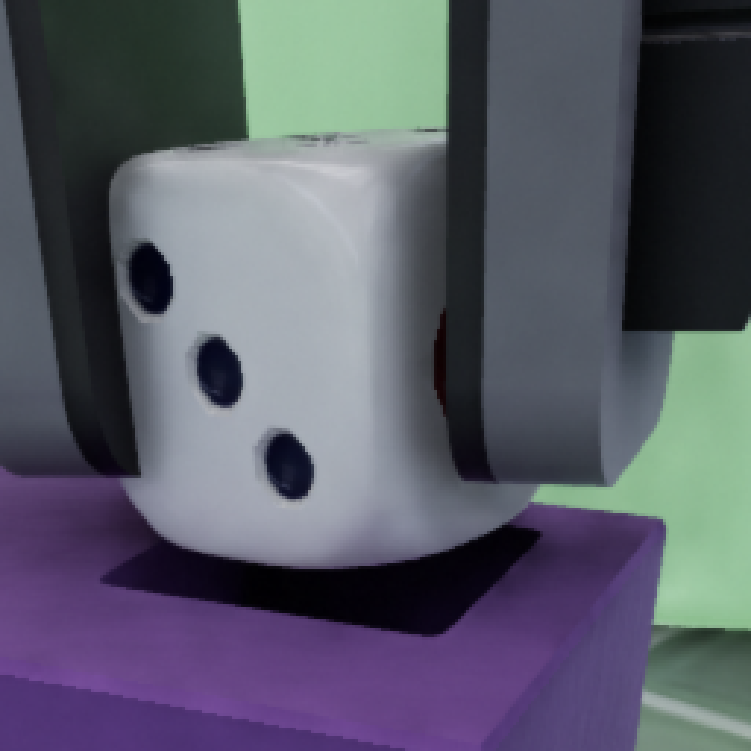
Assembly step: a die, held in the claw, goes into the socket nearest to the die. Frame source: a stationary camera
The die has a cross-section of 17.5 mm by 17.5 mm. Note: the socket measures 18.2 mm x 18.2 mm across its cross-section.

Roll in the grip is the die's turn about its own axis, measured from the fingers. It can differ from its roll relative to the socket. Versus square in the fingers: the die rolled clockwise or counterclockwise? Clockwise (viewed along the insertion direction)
Clockwise
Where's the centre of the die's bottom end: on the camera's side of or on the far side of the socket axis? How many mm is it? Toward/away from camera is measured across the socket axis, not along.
Far side, 1.4 mm
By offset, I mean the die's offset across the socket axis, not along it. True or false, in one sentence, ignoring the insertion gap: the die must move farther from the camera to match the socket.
False, it must not move farther from the camera.
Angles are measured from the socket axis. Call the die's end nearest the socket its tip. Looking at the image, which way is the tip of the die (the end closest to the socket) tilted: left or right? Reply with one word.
right
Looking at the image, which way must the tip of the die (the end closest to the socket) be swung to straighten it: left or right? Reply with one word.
left
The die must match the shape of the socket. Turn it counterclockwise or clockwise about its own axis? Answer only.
Counterclockwise
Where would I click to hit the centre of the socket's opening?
(331, 555)
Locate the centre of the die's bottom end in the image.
(343, 523)
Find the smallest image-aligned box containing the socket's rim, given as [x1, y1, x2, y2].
[90, 490, 547, 638]
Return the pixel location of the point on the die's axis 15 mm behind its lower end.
(326, 200)
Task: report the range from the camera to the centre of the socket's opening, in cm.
8.1 cm
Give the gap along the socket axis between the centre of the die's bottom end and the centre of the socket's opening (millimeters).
1.2 mm
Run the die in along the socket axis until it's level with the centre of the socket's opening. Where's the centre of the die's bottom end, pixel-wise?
(342, 547)
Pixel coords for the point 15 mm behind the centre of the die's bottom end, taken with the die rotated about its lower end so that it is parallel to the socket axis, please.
(351, 200)
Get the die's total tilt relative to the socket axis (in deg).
5°
